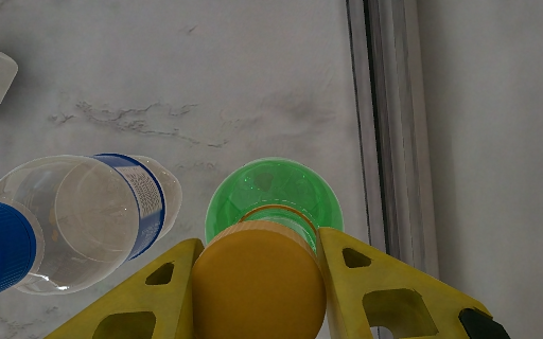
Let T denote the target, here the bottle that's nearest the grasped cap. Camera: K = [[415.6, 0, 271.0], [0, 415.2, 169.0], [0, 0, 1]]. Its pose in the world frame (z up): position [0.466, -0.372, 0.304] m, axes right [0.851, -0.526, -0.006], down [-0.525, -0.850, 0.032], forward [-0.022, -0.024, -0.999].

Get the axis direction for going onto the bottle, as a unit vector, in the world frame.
[0.00, 0.00, -1.00]

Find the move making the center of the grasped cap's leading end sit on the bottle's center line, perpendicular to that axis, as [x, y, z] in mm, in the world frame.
[3.0, -2.3, 0.0]

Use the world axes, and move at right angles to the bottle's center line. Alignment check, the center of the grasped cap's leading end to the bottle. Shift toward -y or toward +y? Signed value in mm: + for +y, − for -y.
-2.3
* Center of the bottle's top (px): [274, 261]
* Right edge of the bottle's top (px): [318, 262]
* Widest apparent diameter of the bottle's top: 87 px
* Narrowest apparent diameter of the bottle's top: 85 px
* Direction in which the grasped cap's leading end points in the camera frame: [0.02, -0.01, 1.00]
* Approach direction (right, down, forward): [0.01, -0.03, 1.00]

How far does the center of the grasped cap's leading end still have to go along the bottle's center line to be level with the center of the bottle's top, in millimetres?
Unclear when looking along the axis: probably 10 to 24 mm. A look from the side would settle it.
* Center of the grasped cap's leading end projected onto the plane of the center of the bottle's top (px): [261, 260]
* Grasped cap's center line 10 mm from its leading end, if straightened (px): [256, 298]
